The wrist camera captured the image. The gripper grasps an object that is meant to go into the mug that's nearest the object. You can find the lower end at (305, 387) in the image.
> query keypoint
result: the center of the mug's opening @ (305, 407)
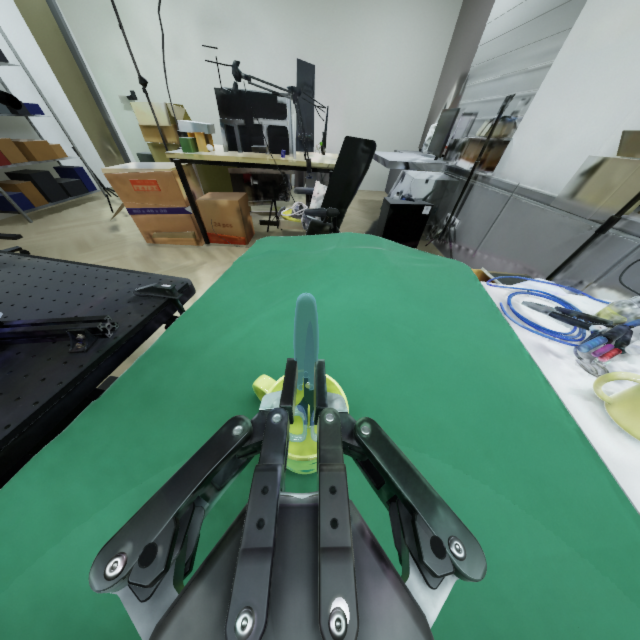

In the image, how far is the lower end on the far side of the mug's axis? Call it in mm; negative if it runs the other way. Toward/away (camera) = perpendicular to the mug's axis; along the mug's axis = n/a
8

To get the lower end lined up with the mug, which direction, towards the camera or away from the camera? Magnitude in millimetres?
Towards, 8 mm

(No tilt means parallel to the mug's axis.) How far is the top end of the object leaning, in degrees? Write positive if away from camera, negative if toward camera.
-4°

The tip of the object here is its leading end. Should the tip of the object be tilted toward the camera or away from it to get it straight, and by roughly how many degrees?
Toward the camera, 4°

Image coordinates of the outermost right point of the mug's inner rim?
(345, 405)

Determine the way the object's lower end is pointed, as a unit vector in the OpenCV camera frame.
[-0.06, 0.65, 0.76]

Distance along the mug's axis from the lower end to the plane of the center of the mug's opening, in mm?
Unclear from this far: about 11 to 33 mm. A closer look would settle it.

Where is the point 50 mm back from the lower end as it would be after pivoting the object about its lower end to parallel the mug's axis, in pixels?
(305, 356)

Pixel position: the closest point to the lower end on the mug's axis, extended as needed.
(305, 396)
